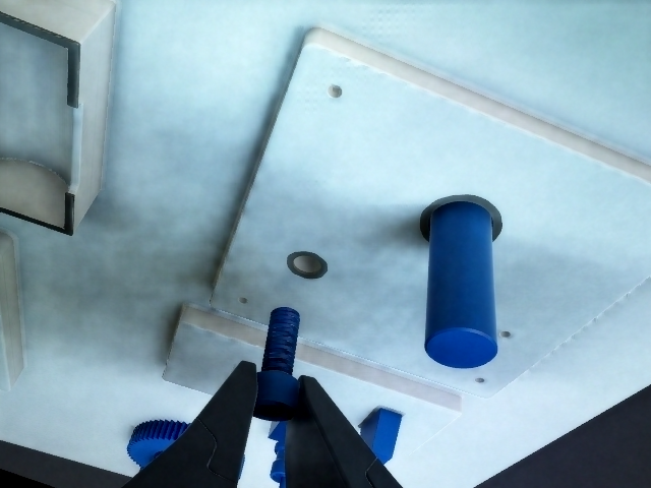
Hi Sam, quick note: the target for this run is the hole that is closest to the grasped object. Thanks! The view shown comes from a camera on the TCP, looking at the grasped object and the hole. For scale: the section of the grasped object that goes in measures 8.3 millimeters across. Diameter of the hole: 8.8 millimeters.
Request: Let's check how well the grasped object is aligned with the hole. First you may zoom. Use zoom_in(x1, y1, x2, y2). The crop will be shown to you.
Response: zoom_in(190, 160, 420, 390)
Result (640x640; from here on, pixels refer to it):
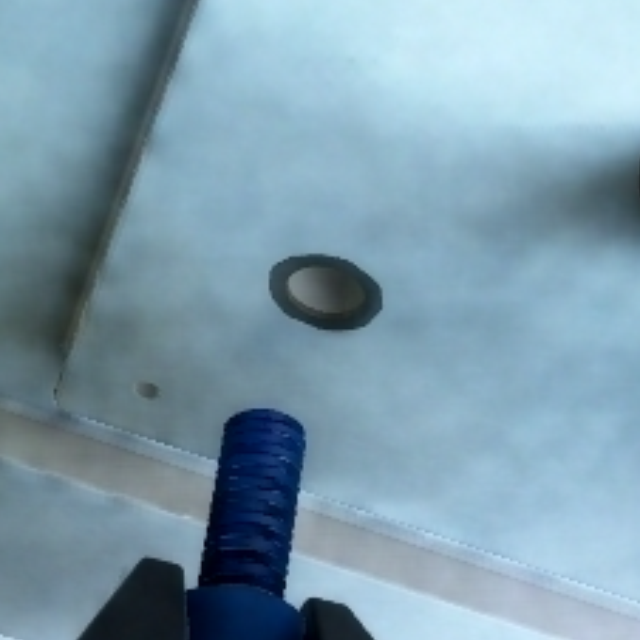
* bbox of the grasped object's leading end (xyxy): [224, 408, 307, 453]
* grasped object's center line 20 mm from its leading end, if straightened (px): [222, 607]
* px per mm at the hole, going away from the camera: 5.8
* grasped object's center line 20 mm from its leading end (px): [237, 614]
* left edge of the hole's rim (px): [286, 283]
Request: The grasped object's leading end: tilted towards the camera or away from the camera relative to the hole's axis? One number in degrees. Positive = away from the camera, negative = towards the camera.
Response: -3
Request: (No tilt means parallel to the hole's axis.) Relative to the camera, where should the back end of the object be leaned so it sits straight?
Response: Toward the camera
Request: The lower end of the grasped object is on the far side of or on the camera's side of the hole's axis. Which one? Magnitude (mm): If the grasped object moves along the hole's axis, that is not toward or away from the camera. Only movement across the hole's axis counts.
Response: camera's side, 4 mm
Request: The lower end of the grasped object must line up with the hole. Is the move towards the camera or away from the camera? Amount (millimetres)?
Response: away, 4 mm
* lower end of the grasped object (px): [265, 431]
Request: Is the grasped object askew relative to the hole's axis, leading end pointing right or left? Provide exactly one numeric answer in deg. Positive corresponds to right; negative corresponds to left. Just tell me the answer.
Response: -4
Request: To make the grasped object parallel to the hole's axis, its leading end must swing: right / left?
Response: right
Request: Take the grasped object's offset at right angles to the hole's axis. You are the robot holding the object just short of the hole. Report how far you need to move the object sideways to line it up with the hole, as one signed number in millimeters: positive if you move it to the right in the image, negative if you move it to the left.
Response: +3 mm
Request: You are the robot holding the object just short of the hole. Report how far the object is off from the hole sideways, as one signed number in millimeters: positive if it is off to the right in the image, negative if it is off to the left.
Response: -3 mm
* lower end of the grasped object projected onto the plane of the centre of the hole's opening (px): [307, 264]
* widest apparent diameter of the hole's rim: 80 px
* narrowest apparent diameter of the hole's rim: 51 px
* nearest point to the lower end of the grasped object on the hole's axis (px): [286, 459]
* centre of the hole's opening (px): [325, 293]
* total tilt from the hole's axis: 5 degrees
